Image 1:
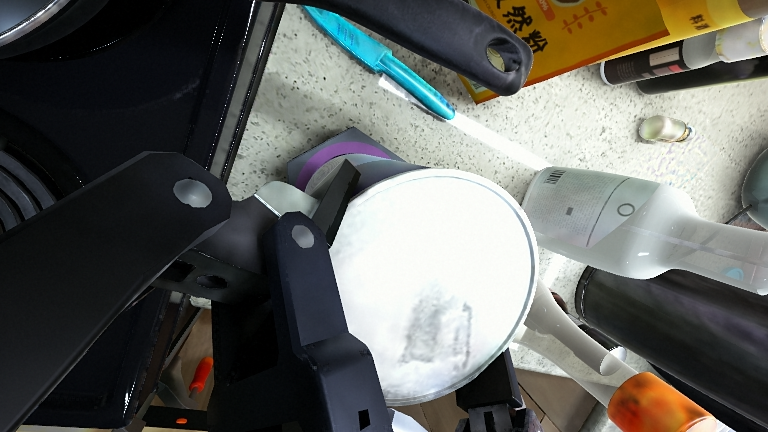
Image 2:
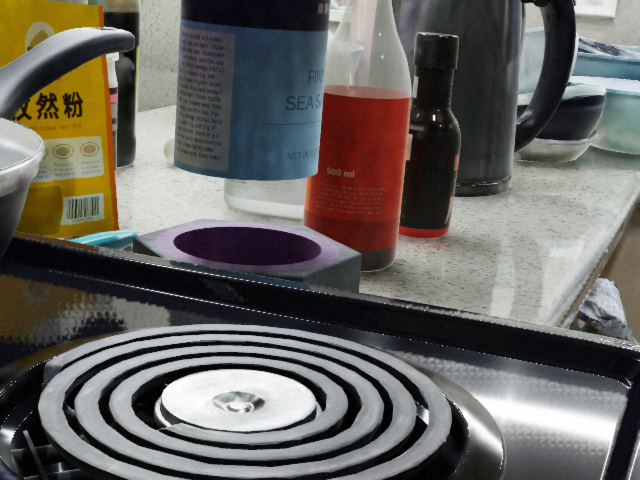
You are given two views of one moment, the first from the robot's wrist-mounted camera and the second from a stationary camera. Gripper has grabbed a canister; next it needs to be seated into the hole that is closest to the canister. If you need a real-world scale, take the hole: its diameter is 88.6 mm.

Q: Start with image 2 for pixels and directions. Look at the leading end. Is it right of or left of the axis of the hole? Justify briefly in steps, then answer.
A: Leading end at (245, 166), hole at (247, 244)
Gap along the axis ≈ 48.2 mm
Pushed straight in, it lands at (241, 246)
Its miss has a component of 6.6 px left
Scale that way ≈ 1.68 px/mm
Offset = 6.6 / 1.68 = 3.9 mm
Answer: Left
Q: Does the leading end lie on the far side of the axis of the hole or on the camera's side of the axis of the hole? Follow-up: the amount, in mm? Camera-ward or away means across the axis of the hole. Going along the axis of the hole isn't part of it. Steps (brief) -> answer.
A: Image 2: leading end at (245, 166), hole at (247, 244)
Image 1: leading end at (356, 207), hole at (352, 200)
Let g be the gap along the axis, d the offset away from image 2's camera, and s the offset to the right in image 2
s ≈ -3.9 mm
In image 2 it looks 45.7 mm out along the axis: 0.97 g + 0.26 d = 45.7
In image 1 it looks -0.9 mm across the axis (right is positive): 0.83 d - 0.55 s = -0.9
Solving: g = 48.1 mm, d = -3.7 mm
Answer: Camera's side, 3.7 mm
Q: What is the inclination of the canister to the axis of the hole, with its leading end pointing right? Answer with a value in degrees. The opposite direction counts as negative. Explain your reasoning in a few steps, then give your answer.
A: Leading end at (245, 166)
50 mm back along its center line: (250, 80)
If it were straight, that would be at (251, 80)
The difference has a component of 0.4 px left
At about 1.75 px/mm, that's 0.4 / 1.75 = 0.2 mm
Its tail end leans asin(0.2 / 50) = 0° that way
Answer: 0
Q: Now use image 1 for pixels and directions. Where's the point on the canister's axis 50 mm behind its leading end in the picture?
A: (370, 224)
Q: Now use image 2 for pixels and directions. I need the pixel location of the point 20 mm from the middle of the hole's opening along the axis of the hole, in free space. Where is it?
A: (249, 212)
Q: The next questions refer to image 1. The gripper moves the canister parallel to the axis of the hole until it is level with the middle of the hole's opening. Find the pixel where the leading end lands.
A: (348, 196)
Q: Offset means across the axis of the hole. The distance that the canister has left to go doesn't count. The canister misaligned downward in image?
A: No
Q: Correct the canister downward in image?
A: Yes
